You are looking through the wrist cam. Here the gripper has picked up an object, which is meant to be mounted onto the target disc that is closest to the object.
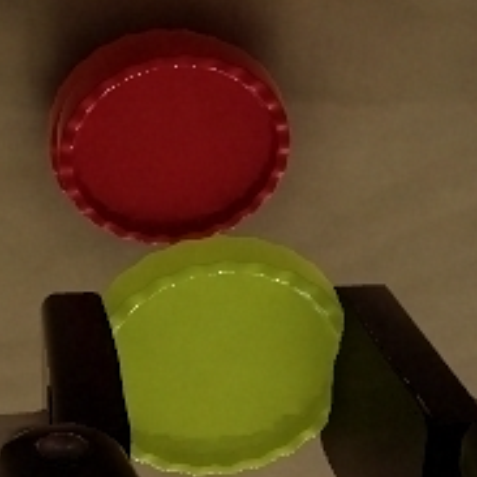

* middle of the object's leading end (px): (211, 345)
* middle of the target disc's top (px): (174, 156)
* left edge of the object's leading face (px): (82, 370)
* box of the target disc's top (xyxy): [58, 55, 291, 246]
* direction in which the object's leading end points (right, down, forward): [-0.01, -0.58, 0.82]
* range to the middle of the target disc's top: 19.9 cm
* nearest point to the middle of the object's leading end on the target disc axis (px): (203, 324)
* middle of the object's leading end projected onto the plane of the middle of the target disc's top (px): (182, 176)
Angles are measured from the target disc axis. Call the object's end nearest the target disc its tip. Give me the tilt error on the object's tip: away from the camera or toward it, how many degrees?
Away from the camera, 6°
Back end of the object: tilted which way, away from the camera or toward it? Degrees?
Toward the camera, 6°
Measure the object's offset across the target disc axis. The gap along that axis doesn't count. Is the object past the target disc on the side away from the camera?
Yes
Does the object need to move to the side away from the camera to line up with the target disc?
No
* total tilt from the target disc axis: 7 degrees
